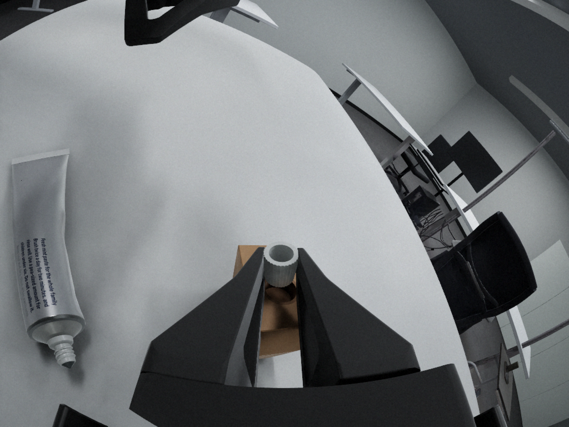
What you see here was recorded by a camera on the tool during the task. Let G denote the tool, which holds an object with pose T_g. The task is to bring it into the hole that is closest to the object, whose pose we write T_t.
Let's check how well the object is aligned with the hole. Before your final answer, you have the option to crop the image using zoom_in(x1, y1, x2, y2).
zoom_in(220, 240, 320, 340)
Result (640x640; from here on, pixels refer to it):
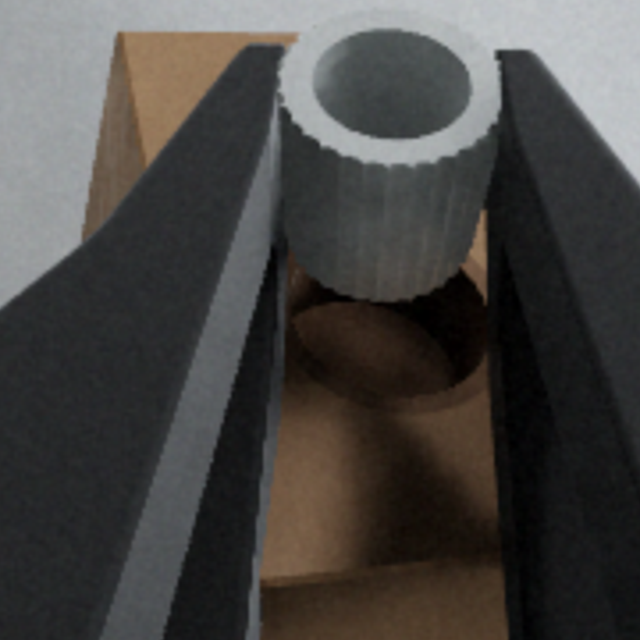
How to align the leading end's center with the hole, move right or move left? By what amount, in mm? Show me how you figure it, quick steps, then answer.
Leading end at [378, 234], hole at [391, 311]
Gap along the axis ≈ 8.5 mm
Pushed straight in, it lands at [353, 302]
Its miss has a component of 38.7 px left
Scale that way ≈ 12.63 px/mm
Offset = 38.7 / 12.63 = 3.1 mm
So: 3.1 mm right
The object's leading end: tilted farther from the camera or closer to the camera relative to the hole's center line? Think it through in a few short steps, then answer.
Leading end at [378, 234]
10 mm back along its center line: [386, 143]
If it were straight, that would be at [411, 146]
The difference has a component of 4.9 px closer to the camera
At about 9.77 px/mm, that's 4.9 / 9.77 = 0.5 mm
Its tail end leans asin(0.5 / 10) = 3° that way, so its leading end points farther from the camera
So: farther
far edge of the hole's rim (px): [417, 240]
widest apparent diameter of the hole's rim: 207 px
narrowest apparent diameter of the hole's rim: 156 px
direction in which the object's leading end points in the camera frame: [-0.07, 0.82, 0.57]
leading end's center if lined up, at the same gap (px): [418, 245]
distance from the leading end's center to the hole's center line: 3.1 mm
